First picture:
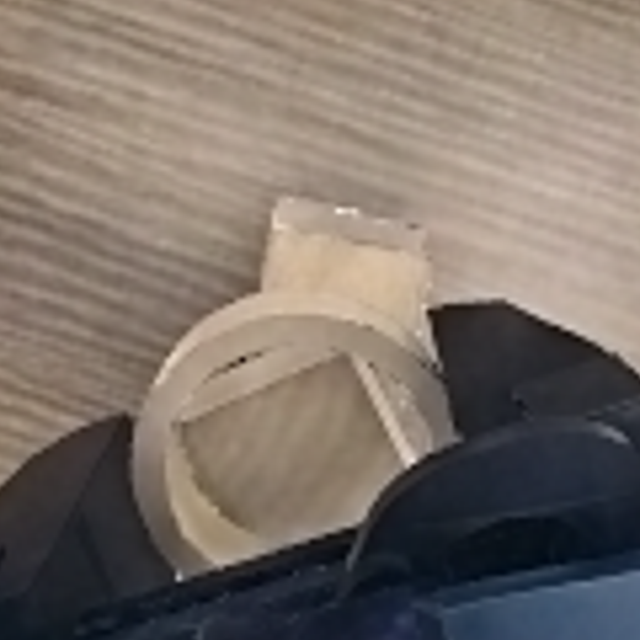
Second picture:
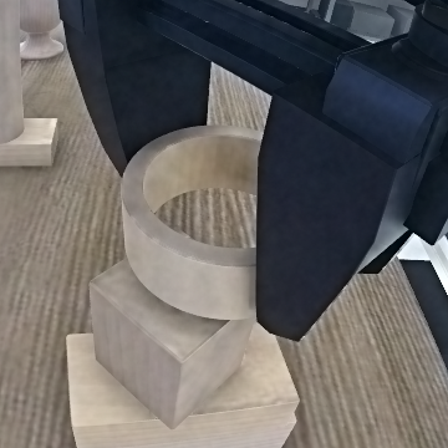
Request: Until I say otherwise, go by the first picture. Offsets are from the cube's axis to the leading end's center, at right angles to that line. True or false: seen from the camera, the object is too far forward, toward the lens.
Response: True
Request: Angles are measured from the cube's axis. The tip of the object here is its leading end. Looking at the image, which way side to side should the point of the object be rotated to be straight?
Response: Right
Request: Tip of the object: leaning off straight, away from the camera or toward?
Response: Toward
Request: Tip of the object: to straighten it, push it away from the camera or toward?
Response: Away
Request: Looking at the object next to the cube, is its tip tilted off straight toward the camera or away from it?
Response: Its tip is tilted off toward the camera.
